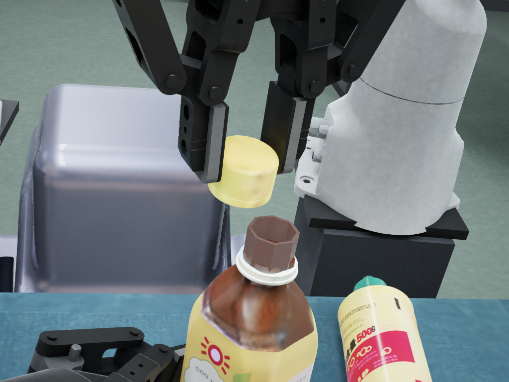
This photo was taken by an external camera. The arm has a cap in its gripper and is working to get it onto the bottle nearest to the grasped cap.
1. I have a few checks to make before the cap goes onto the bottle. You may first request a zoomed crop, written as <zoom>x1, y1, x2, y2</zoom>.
<zoom>130, 110, 350, 330</zoom>
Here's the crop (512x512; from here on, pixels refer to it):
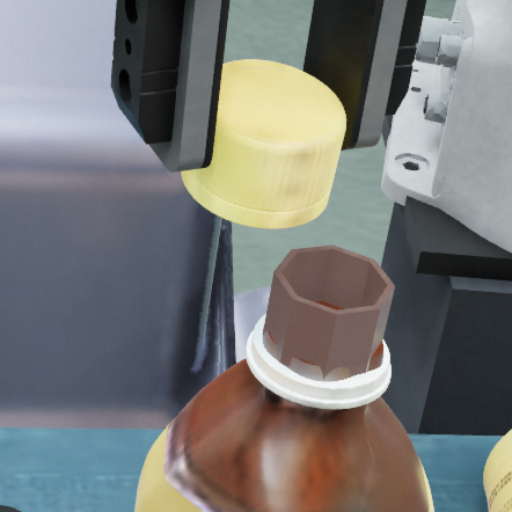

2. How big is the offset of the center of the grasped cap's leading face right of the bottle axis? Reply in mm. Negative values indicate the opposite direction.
-18.6

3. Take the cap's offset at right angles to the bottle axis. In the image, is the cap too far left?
Yes

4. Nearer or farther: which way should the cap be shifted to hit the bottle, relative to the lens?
Nearer

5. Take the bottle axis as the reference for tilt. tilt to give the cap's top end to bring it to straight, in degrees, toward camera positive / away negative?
-6°

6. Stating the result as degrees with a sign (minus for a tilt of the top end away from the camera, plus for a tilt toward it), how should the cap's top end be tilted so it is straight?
-6°

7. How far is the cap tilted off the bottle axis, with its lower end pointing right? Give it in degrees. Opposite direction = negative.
-3

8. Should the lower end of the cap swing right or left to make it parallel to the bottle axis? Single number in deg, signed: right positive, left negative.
3
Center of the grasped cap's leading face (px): (256, 180)
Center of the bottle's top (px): (334, 278)
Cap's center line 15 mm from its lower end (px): (270, 118)
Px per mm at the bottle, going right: 5.0
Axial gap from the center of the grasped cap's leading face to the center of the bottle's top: 18.5 mm
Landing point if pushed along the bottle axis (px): (243, 259)
